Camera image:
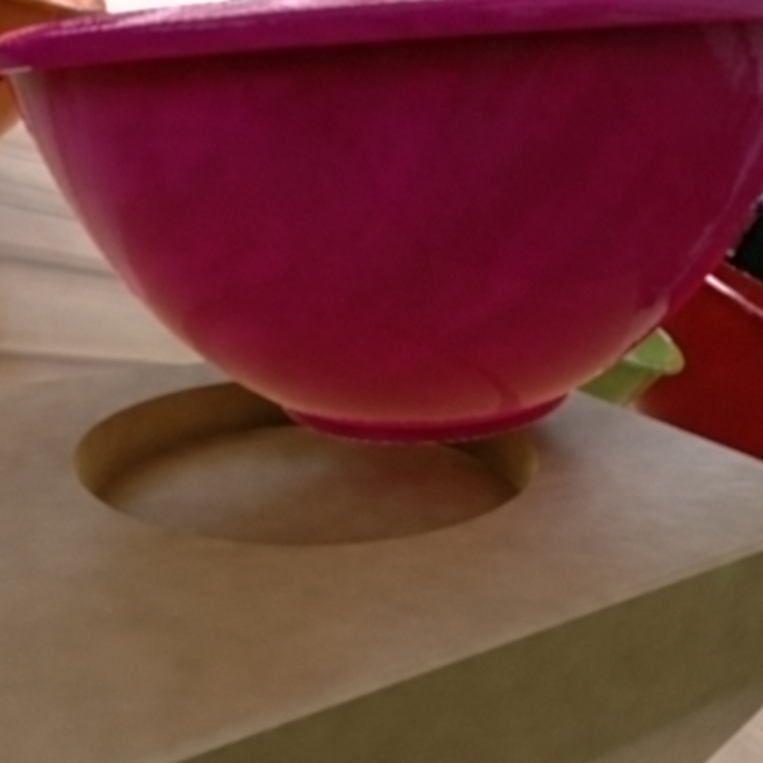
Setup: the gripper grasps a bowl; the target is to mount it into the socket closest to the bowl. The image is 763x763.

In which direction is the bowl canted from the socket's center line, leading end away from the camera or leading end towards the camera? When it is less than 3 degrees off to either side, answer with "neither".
neither
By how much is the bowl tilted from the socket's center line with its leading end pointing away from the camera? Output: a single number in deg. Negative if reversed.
+2
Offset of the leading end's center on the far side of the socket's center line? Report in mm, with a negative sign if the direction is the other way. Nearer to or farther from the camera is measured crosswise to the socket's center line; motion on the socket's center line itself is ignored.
+16.6
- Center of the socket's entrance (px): (311, 440)
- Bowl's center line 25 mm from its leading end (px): (419, 233)
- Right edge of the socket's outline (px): (534, 446)
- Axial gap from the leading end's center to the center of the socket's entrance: 4.0 mm
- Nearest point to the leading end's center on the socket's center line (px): (311, 416)
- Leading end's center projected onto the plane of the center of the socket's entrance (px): (423, 410)
